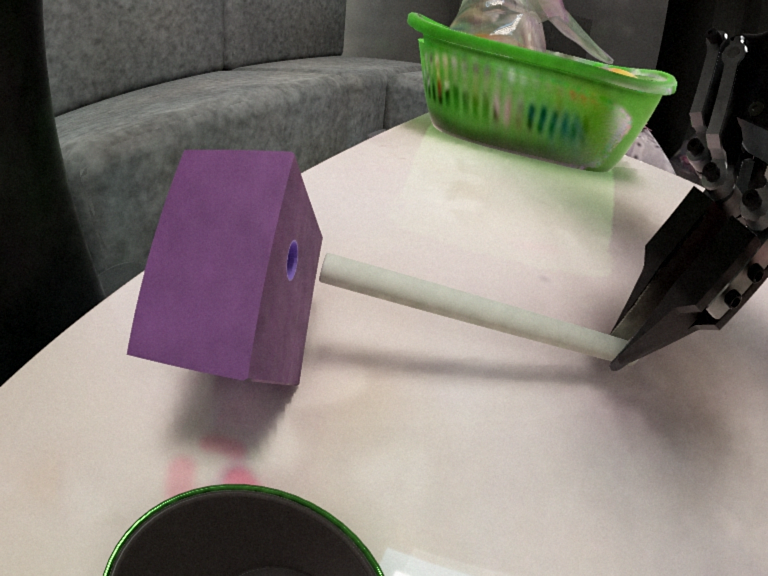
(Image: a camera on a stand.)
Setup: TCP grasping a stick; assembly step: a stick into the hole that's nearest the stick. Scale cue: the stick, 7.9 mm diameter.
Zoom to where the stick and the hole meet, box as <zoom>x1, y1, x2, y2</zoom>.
<zoom>240, 190, 410, 360</zoom>
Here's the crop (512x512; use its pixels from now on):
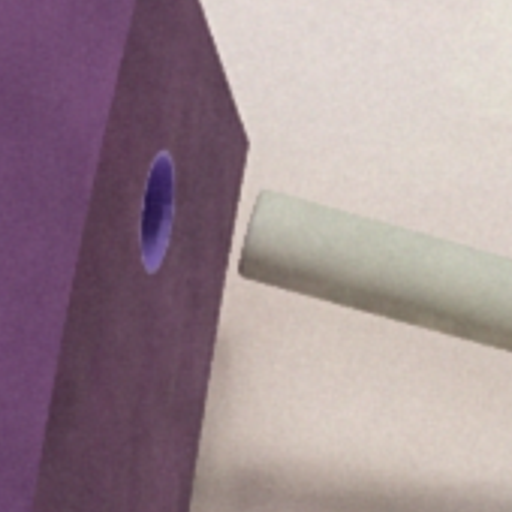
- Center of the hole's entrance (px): (158, 211)
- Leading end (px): (248, 231)
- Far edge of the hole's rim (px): (172, 213)
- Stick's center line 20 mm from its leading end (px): (471, 294)
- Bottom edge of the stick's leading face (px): (236, 276)
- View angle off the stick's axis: 87 degrees
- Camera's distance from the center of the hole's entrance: 9.1 cm
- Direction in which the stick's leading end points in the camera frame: [-0.96, -0.27, -0.11]
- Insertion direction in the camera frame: [-0.99, -0.12, 0.02]

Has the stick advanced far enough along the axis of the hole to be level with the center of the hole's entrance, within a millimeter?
No
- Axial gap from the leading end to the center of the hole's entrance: 5.1 mm
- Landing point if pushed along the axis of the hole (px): (191, 225)
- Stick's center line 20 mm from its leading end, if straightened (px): (480, 258)

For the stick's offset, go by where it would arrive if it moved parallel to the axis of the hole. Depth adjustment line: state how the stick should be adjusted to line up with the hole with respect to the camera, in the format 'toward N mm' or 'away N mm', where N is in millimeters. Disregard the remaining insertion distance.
toward 11.5 mm

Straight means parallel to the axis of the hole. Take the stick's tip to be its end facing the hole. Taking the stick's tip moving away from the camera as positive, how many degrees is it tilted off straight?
-7°

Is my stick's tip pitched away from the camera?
No.
